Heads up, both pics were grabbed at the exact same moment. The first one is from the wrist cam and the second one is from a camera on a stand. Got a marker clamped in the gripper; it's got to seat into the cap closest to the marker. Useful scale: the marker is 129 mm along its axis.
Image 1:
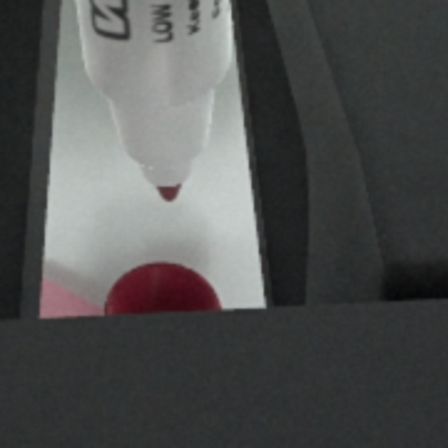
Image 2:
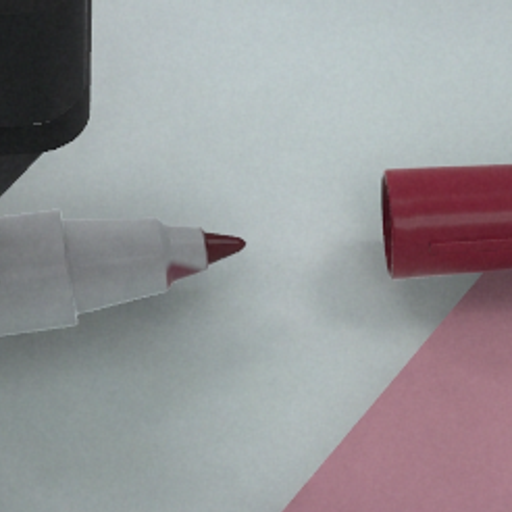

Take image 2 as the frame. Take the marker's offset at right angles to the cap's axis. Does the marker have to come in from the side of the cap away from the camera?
Yes

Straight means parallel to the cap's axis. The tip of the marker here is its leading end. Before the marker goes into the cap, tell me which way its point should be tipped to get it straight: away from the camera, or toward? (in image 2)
Toward

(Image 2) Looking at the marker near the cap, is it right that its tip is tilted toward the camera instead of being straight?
No

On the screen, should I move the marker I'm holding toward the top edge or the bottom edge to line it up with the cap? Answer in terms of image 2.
top

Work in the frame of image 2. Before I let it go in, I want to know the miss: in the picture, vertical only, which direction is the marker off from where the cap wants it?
Down

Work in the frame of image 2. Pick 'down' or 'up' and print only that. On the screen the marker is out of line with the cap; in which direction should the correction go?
up

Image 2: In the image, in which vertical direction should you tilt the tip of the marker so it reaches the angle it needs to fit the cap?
Down

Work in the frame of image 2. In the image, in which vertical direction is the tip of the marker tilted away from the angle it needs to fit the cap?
Up
